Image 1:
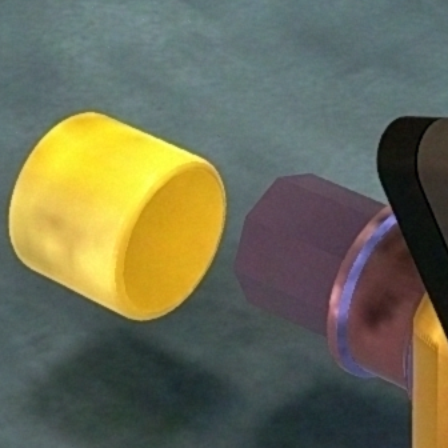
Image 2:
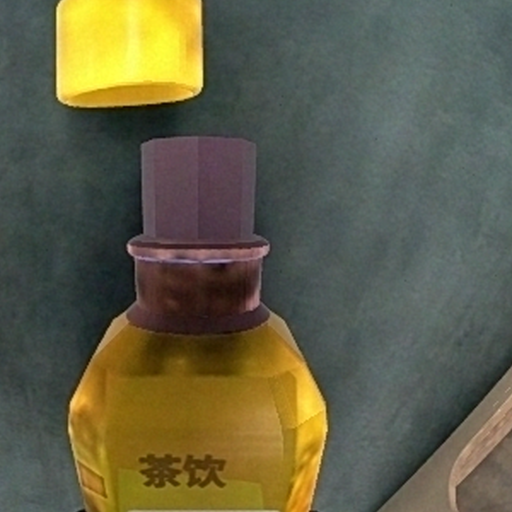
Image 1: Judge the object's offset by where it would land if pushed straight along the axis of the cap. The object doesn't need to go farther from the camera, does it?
No, it doesn't.
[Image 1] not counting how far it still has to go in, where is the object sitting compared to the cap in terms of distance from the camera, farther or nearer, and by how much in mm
farther, 11.6 mm
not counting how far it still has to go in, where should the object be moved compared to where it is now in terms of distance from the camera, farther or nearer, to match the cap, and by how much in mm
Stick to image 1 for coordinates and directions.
nearer, 11.6 mm
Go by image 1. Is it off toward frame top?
Yes
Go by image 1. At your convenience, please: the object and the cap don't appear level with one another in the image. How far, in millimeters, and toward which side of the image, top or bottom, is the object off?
Toward the top, 8.2 mm
